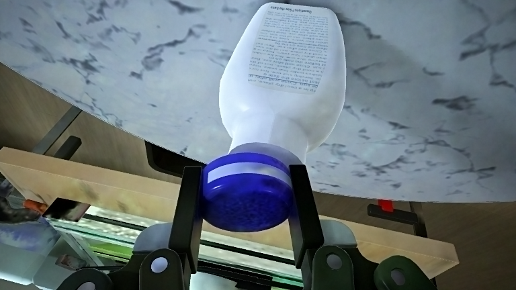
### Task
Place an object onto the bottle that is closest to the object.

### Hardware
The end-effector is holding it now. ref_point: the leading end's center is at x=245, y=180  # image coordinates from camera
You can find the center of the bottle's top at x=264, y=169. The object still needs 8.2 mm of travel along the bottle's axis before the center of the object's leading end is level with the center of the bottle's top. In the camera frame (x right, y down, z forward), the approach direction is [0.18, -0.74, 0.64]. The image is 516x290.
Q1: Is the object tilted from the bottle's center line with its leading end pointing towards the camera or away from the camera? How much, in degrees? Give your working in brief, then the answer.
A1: Leading end at x=245, y=180
10 mm back along its center line: x=246, y=200
If it were straight, that would be at x=240, y=200
The difference has a component of 0.6 px towards the camera
At about 1.16 px/mm, that's 0.6 / 1.16 = 0.5 mm
Its back end leans asin(0.5 / 10) = 3° that way, so its leading end points away from the camera
Final answer: away, 3°
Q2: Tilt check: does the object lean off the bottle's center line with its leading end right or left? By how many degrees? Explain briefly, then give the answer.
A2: Leading end at x=245, y=180
10 mm back along its center line: x=246, y=200
If it were straight, that would be at x=240, y=200
The difference has a component of 5.2 px right
At about 2.38 px/mm, that's 5.2 / 2.38 = 2.2 mm
Its back end leans asin(2.2 / 10) = 13° that way, so its leading end points left
Final answer: left, 13°
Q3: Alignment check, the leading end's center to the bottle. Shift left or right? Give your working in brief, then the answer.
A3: Leading end at x=245, y=180, bottle at x=264, y=169
Gap along the axis ≈ 8.2 mm
Pushed straight on, it lands at x=249, y=166
Its miss has a component of 15.4 px left
Scale that way ≈ 2.17 px/mm
Offset = 15.4 / 2.17 = 7.1 mm
Final answer: right
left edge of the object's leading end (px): x=199, y=178
